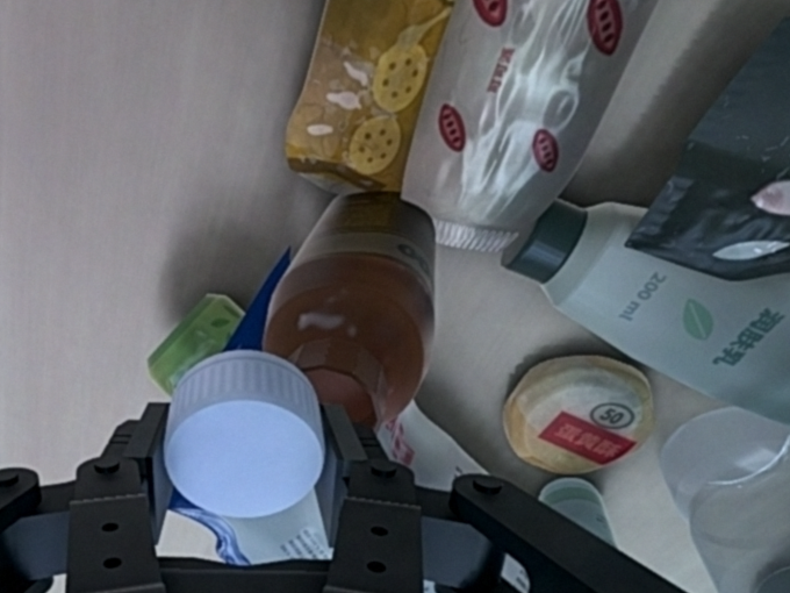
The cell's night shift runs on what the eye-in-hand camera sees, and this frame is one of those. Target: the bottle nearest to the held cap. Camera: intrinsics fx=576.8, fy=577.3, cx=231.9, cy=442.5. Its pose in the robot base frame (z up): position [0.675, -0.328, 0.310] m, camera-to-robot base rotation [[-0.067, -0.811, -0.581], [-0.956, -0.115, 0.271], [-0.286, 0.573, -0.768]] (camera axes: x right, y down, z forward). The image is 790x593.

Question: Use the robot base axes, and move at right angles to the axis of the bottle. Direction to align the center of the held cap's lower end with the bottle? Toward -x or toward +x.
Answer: -x
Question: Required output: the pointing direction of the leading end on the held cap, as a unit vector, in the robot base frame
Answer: [0.07, 0.26, -0.96]
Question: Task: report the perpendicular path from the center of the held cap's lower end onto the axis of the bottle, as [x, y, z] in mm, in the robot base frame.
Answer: [-10.1, -18.4, 0.0]
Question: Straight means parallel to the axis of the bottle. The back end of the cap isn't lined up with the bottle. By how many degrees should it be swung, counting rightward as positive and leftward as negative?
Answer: -16°
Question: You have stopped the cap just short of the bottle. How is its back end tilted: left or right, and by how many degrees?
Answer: Right, 16°
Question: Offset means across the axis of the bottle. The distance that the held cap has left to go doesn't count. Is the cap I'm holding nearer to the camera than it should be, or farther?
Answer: It's nearer than it should be.
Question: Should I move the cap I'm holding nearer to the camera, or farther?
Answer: I should move it farther.
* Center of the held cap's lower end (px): x=244, y=411
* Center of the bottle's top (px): x=323, y=416
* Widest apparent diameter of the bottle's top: 115 px
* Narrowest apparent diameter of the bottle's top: 94 px
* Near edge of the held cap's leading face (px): x=264, y=349
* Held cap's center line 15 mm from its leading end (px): x=244, y=448
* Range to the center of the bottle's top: 16.8 cm
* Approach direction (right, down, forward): [0.29, -0.57, 0.77]
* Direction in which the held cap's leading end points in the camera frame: [0.02, -0.64, 0.77]
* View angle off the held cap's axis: 37°
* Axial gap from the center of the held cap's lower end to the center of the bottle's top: 17 mm
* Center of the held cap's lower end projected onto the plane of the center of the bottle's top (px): x=260, y=379
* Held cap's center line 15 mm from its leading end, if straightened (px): x=227, y=444
